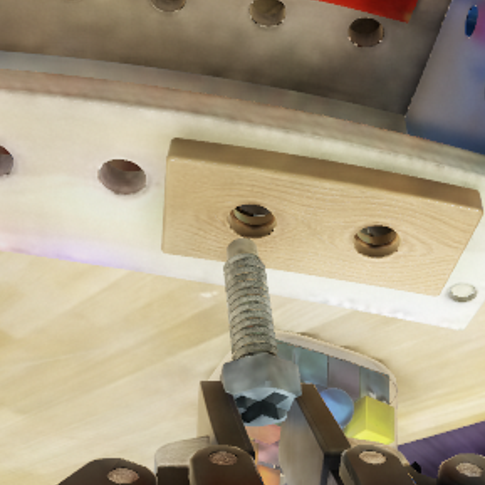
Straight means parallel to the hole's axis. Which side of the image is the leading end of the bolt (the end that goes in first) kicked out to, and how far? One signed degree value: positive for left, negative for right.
10°

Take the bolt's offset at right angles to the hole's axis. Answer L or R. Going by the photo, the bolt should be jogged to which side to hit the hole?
R

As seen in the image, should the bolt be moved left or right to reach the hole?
Right
